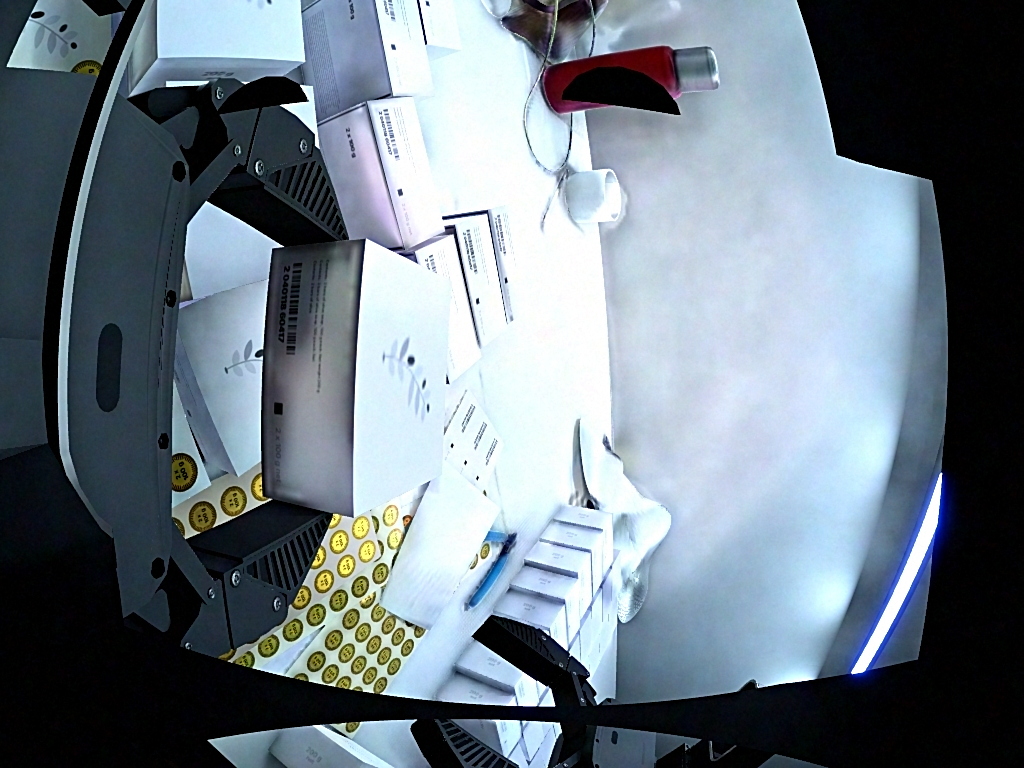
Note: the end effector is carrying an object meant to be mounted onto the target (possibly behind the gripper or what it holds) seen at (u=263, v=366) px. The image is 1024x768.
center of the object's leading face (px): (323, 373)
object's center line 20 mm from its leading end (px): (358, 375)
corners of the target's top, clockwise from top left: (171, 311), (295, 261), (338, 408), (238, 478)
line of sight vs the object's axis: 54°
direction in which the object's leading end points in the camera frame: [-0.97, -0.06, 0.24]
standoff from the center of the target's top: 70.3 mm
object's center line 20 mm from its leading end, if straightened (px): (350, 376)
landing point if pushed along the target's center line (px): (253, 366)

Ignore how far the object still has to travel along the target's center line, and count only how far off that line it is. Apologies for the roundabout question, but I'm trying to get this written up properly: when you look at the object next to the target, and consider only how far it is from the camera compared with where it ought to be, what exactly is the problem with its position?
It's too close to the camera

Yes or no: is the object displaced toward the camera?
Yes

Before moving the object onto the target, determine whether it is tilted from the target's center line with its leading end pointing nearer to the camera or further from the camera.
nearer

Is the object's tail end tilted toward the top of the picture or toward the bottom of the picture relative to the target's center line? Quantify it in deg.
1° up

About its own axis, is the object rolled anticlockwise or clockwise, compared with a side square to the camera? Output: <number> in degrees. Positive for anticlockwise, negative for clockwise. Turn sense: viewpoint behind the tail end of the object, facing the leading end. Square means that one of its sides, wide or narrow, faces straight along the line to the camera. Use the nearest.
2

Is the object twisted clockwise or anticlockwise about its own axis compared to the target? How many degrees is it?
26° clockwise

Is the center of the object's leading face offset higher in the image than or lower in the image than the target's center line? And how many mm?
0.6 mm lower
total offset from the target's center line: 7.2 mm
